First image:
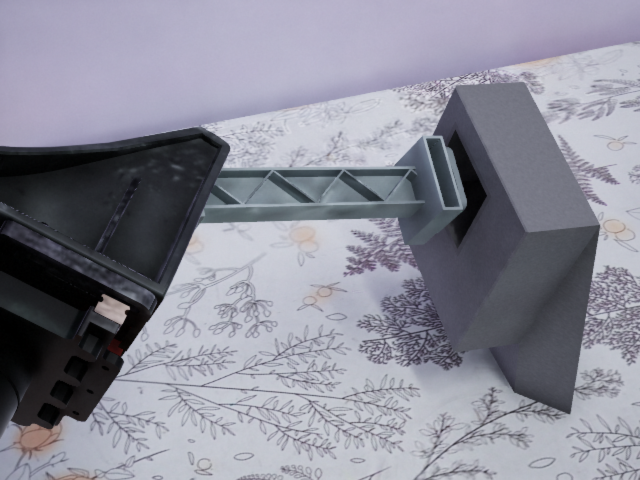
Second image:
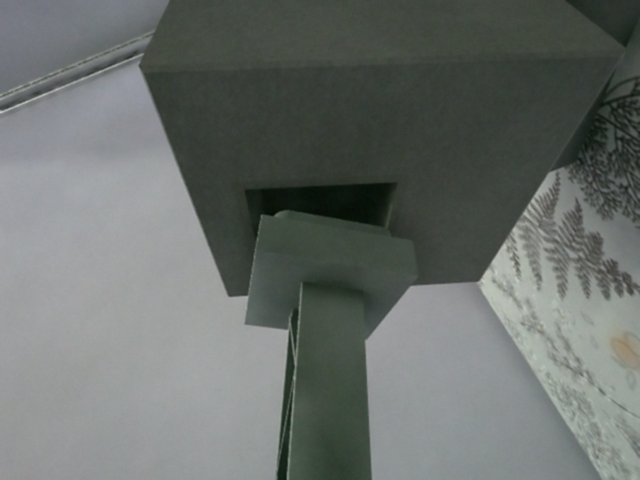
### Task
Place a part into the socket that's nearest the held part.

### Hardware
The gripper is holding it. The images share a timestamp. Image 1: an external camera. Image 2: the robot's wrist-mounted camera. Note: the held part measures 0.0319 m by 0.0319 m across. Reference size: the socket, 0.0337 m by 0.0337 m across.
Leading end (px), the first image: (443, 190)
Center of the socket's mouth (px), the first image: (456, 189)
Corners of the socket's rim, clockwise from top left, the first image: (455, 129), (487, 195), (457, 249), (428, 184)
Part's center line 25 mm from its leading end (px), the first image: (388, 191)
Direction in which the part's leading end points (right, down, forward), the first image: [0.89, -0.03, 0.45]
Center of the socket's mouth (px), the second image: (321, 234)
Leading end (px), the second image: (322, 253)
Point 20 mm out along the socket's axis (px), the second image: (328, 304)
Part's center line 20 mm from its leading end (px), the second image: (320, 329)
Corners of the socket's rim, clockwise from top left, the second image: (244, 189), (397, 182), (378, 267), (262, 274)
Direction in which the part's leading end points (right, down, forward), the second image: [0.03, -0.78, 0.62]
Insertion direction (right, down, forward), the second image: [-0.07, -0.78, 0.62]
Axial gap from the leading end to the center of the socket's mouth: 5.8 mm
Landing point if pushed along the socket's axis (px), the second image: (320, 234)
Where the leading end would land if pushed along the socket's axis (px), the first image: (456, 189)
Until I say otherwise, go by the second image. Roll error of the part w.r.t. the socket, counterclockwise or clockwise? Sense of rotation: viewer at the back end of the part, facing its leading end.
Clockwise
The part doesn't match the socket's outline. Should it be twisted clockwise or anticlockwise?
anticlockwise
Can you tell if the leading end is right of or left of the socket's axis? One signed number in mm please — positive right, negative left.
-0.1
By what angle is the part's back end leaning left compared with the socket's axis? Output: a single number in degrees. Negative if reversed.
5.8
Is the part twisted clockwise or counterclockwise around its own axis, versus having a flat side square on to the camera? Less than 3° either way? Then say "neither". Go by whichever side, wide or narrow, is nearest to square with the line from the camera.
Clockwise
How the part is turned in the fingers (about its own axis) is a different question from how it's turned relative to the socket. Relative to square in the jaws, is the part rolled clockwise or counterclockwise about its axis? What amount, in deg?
2.0° clockwise
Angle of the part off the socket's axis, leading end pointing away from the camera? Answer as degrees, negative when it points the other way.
0.6
